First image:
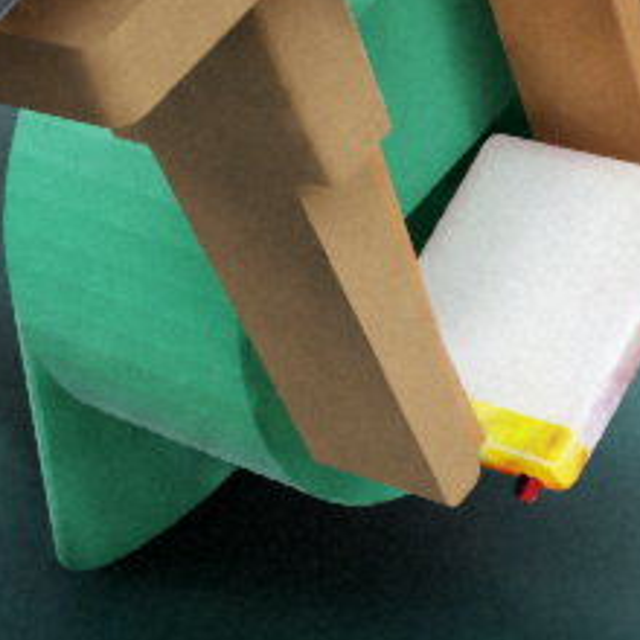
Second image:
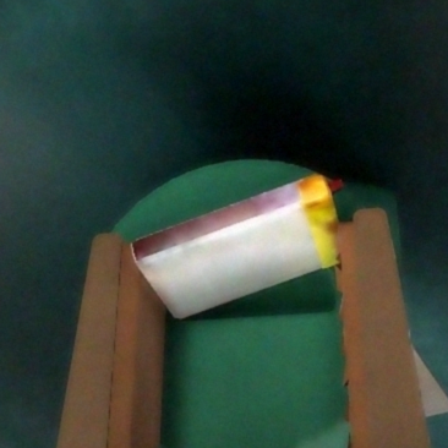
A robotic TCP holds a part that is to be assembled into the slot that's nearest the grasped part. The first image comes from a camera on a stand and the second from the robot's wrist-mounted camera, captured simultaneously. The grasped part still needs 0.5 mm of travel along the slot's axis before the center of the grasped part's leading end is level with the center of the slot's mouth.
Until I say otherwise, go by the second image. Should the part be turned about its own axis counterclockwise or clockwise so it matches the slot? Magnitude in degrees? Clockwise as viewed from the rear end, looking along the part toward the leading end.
Clockwise, 16°

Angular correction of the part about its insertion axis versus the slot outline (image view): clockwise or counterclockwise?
clockwise

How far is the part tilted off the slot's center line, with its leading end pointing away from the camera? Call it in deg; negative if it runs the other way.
-1

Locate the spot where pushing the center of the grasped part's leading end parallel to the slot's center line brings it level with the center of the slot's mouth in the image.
[259, 283]

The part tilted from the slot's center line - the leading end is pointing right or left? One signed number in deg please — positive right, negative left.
+1

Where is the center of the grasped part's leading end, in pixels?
[259, 281]

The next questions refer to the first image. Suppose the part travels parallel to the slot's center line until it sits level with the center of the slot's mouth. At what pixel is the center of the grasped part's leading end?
[412, 272]

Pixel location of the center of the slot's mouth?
[436, 228]

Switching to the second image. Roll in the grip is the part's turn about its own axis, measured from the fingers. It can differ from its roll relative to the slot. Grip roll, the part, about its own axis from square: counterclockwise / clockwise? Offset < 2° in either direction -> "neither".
Counterclockwise

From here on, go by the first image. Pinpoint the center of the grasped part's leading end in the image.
[417, 274]

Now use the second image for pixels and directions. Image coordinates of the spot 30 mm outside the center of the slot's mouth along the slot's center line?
[184, 191]

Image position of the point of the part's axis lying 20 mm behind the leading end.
[228, 215]

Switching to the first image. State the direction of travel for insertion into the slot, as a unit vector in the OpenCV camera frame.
[-0.69, -0.27, 0.68]

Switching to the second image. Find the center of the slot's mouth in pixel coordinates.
[233, 294]

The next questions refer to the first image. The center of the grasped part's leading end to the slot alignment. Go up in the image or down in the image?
Up

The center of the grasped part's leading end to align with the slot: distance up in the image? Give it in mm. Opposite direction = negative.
+4.1
